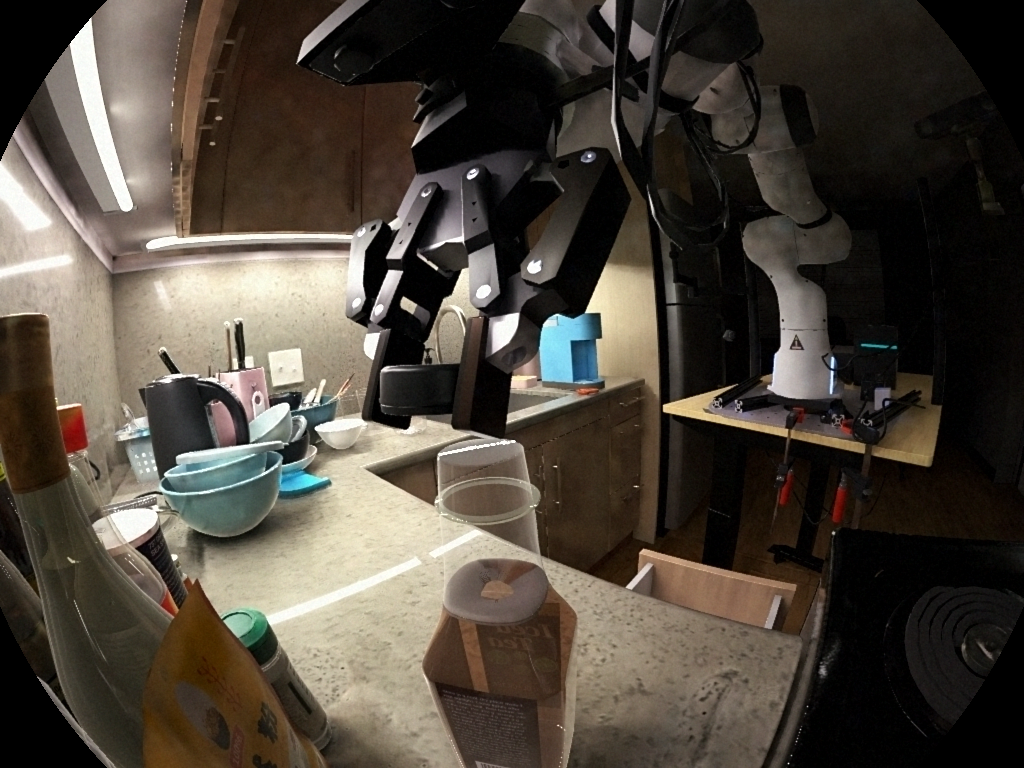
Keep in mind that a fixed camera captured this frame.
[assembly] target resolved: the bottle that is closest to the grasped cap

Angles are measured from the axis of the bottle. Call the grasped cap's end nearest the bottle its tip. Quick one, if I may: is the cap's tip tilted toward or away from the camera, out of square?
Toward

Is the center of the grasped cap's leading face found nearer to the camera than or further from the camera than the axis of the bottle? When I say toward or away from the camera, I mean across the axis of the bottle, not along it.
Further

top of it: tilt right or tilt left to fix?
left

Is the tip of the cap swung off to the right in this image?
No.

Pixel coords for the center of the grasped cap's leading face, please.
x=434, y=408

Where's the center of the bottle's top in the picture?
x=480, y=450

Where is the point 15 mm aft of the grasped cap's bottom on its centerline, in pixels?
x=432, y=368

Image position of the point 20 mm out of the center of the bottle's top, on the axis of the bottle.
x=474, y=394

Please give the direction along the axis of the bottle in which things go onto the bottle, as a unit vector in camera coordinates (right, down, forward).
[0.08, 0.99, 0.14]

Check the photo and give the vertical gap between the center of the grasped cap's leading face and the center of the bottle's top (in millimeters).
15 mm

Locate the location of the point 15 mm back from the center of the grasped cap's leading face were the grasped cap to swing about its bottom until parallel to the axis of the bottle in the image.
x=430, y=368

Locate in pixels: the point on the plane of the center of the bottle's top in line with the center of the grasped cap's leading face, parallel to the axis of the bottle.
x=439, y=446
